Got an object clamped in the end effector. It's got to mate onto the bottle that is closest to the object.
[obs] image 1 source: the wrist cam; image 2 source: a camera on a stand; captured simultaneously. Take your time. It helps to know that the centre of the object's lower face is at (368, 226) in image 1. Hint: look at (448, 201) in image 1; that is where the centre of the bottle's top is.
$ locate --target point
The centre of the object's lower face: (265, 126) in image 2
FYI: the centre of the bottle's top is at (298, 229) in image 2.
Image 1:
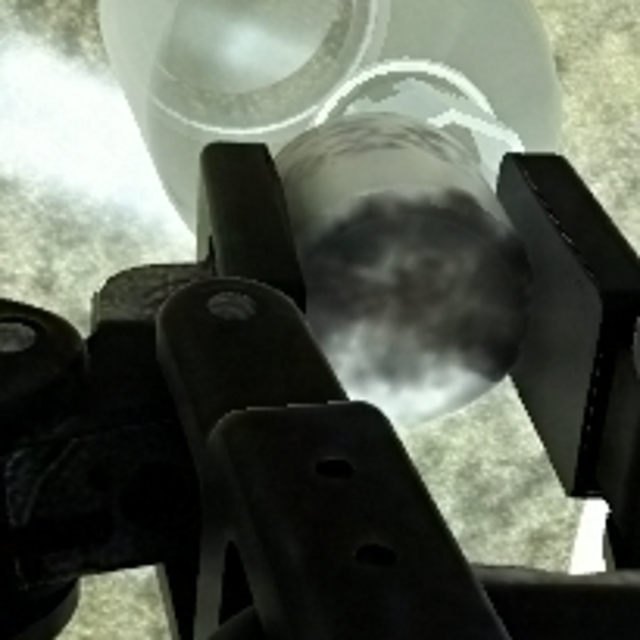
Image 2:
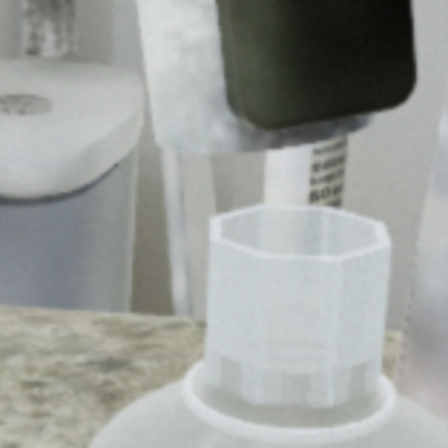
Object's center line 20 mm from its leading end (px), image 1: (399, 308)
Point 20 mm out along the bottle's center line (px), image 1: (502, 251)
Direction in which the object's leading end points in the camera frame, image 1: [0.01, -0.35, 0.94]
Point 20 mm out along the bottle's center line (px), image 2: (310, 66)
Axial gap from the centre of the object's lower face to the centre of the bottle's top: 1.01 cm
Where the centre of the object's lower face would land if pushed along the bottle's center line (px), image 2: (261, 202)
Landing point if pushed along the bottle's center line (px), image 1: (348, 202)

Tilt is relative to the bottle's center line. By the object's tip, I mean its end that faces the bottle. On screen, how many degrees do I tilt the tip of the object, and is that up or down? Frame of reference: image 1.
8°, down

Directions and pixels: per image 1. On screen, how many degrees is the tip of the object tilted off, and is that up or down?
8°, up

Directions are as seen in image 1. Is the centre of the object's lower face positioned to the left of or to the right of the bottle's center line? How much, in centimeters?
Left, 1.25 cm

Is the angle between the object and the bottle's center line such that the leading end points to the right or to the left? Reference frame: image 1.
Right

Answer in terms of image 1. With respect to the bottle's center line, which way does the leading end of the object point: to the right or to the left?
Right

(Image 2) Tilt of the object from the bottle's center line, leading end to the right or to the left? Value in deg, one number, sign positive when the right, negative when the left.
9

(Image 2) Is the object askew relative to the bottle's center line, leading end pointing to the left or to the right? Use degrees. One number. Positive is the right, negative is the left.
9
